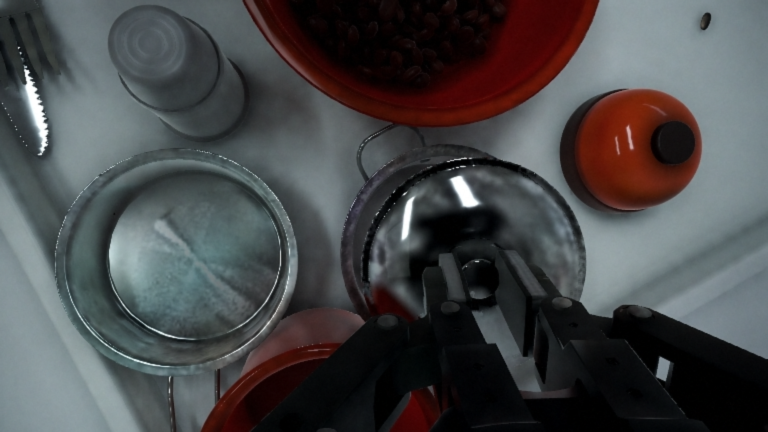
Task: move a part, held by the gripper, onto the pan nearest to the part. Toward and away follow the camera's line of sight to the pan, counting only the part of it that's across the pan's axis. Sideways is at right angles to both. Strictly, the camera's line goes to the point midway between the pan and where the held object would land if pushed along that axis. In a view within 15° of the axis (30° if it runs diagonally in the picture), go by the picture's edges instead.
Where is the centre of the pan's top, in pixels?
[448, 251]
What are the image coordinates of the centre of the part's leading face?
[472, 270]
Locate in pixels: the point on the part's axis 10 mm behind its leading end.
[478, 277]
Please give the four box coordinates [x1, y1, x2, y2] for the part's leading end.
[360, 156, 585, 374]
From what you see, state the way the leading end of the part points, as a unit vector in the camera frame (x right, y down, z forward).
[0.00, -0.15, 0.99]
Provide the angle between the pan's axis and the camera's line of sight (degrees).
19°
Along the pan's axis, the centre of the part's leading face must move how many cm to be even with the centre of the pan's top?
2.50 cm
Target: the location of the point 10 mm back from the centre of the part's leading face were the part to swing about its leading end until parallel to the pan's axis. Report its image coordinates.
[482, 273]
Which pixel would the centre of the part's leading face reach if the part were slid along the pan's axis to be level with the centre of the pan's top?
[452, 262]
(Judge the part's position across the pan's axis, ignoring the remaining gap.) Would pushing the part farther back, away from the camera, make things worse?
Yes
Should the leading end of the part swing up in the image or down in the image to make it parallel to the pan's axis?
down
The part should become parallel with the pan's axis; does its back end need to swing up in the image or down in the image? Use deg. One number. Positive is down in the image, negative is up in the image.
-10
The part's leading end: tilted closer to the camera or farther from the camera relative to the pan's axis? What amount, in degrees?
farther, 6°
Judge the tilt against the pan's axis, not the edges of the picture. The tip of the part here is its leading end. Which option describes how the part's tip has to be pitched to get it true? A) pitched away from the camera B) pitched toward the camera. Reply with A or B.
B
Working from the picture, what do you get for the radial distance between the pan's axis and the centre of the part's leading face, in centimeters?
0.53 cm
